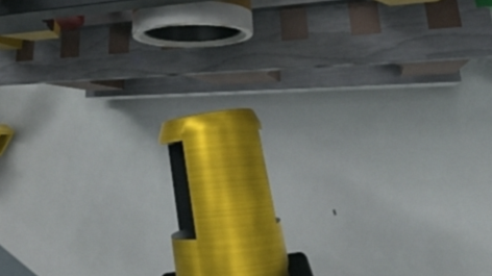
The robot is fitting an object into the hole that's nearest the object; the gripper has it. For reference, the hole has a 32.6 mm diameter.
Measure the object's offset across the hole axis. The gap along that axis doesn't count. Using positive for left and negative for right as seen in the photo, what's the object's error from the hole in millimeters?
-4.2 mm
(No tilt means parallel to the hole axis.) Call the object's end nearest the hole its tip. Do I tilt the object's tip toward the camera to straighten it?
Yes.
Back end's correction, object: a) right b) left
b
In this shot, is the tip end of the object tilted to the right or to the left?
It's tilted to the left.
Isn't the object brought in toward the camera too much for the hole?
Yes
